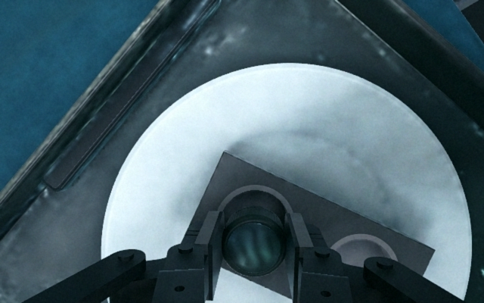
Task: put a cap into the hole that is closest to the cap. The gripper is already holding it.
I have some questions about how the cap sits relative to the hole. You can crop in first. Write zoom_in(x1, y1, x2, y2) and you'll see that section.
zoom_in(180, 170, 310, 300)
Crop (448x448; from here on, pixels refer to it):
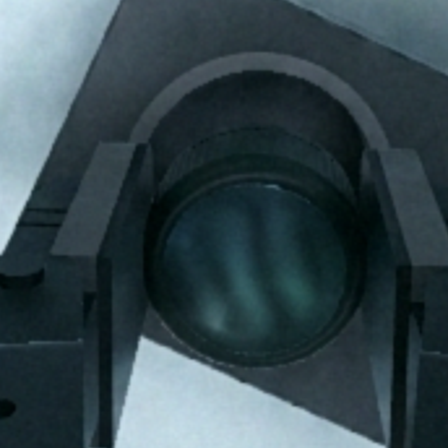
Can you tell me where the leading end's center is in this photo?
(255, 219)
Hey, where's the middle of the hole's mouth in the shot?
(258, 190)
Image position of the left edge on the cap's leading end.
(153, 216)
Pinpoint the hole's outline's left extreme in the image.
(137, 191)
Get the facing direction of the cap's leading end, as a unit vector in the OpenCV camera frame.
[0.05, -0.17, 0.98]
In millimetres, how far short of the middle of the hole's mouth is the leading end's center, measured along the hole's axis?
Can't tell exactly when looking along the axis: about 0 to 11 mm. A look from the side would help.
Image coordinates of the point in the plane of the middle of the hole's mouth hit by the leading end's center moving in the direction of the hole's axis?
(254, 212)
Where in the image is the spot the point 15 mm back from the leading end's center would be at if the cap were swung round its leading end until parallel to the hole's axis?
(262, 251)
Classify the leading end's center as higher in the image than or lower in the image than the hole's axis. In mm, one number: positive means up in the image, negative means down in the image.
-3.2
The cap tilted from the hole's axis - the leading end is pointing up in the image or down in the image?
up
